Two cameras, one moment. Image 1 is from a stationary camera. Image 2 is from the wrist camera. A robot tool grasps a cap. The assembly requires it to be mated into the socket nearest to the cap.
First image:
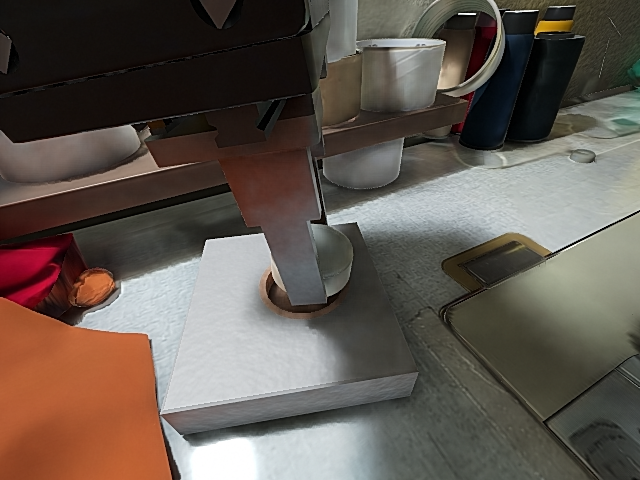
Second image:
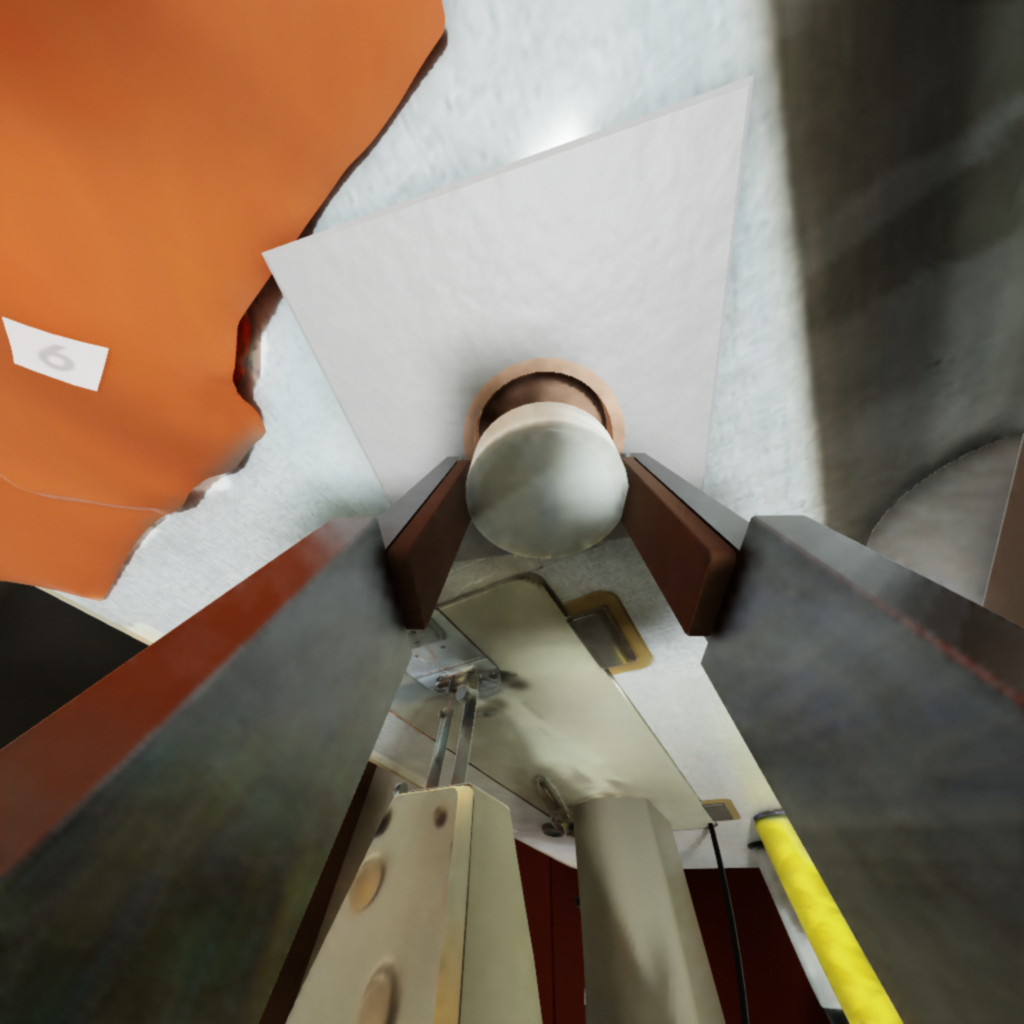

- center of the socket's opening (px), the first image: (304, 281)
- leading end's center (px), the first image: (311, 269)
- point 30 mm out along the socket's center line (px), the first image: (299, 239)
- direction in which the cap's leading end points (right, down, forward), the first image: [-0.06, 0.77, 0.63]
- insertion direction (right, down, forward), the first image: [0.04, 0.77, 0.63]
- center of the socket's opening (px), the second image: (542, 446)
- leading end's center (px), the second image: (543, 471)
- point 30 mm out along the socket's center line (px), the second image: (546, 493)
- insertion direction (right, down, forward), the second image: [0.06, -0.54, 0.84]
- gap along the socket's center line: 9.2 mm
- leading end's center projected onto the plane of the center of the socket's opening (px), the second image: (542, 459)
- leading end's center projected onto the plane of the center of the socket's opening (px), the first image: (312, 281)
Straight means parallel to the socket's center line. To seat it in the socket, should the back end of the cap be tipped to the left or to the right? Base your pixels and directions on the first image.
left
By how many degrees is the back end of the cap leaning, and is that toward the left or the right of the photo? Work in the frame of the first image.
6°, toward the right.
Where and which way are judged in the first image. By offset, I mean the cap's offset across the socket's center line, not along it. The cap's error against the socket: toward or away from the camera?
Toward
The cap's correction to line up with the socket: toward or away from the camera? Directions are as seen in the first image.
Away
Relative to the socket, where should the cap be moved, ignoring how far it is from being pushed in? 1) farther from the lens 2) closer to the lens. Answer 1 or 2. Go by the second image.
2
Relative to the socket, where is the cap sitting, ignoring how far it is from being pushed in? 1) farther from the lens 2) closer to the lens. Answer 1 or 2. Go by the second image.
1
